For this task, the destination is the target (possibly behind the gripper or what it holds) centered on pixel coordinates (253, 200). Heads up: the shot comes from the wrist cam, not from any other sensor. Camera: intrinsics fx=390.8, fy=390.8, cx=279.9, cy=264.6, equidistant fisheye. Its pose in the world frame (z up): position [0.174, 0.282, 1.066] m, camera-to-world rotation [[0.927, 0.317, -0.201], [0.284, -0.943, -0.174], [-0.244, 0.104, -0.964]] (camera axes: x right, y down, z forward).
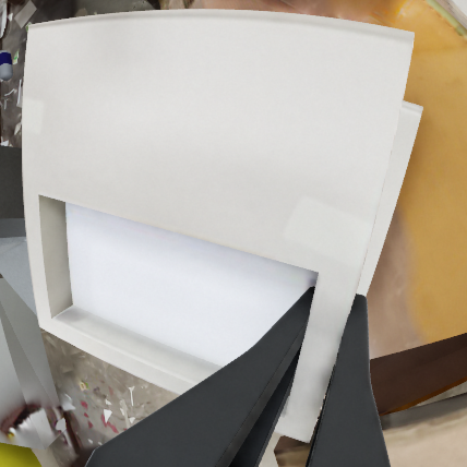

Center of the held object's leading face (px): (182, 209)
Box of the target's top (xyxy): [119, 55, 424, 372]
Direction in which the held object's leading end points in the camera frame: [0.30, -0.36, 0.88]
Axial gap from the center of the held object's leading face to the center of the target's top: 52 mm
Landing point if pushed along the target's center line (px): (237, 213)
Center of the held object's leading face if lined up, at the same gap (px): (203, 192)

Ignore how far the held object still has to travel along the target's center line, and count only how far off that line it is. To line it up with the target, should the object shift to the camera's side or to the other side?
the camera's side

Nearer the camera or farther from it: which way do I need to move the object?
Nearer the camera.

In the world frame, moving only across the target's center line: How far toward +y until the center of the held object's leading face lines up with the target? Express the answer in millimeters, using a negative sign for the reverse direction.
7

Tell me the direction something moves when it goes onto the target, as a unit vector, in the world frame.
[0.00, 0.00, -1.00]

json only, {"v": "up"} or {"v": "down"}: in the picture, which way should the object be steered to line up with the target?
{"v": "up"}

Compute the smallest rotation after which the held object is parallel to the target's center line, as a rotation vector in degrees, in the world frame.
[-16, -1, 0]

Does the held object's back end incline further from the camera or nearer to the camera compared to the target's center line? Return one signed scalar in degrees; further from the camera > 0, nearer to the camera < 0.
2

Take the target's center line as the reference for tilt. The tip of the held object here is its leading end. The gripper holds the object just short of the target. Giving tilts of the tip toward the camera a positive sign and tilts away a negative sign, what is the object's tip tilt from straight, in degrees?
+2°

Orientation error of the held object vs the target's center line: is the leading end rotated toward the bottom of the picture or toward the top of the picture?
Up

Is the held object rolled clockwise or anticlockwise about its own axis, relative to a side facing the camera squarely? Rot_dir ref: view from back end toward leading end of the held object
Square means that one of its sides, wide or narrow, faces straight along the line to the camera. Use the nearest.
Clockwise

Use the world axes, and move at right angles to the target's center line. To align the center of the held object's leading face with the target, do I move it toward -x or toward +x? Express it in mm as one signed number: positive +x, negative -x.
6

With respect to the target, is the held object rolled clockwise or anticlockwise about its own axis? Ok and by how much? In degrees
3° anticlockwise

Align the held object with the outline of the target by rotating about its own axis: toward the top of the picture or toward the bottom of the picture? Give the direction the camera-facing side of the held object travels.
Down
